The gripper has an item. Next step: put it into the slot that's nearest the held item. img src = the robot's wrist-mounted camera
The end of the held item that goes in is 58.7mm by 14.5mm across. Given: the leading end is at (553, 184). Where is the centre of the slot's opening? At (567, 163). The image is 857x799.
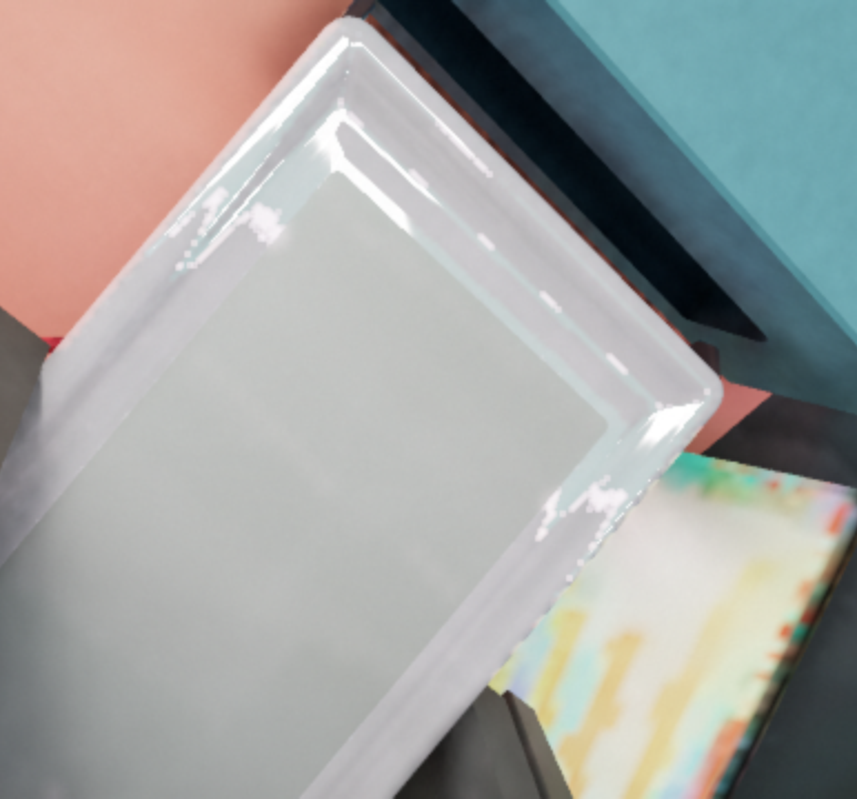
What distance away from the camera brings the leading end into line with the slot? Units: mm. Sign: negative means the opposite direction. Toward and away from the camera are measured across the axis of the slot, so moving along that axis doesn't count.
4.5

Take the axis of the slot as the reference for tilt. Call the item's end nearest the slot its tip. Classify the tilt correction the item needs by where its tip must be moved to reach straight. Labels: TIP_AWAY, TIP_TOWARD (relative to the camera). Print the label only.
TIP_AWAY

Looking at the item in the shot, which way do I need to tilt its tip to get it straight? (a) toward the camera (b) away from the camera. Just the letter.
b
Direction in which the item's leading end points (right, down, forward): [0.64, -0.77, 0.01]

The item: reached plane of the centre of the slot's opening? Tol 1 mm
No
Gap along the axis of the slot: 4.3 mm
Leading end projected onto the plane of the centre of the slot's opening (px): (578, 154)
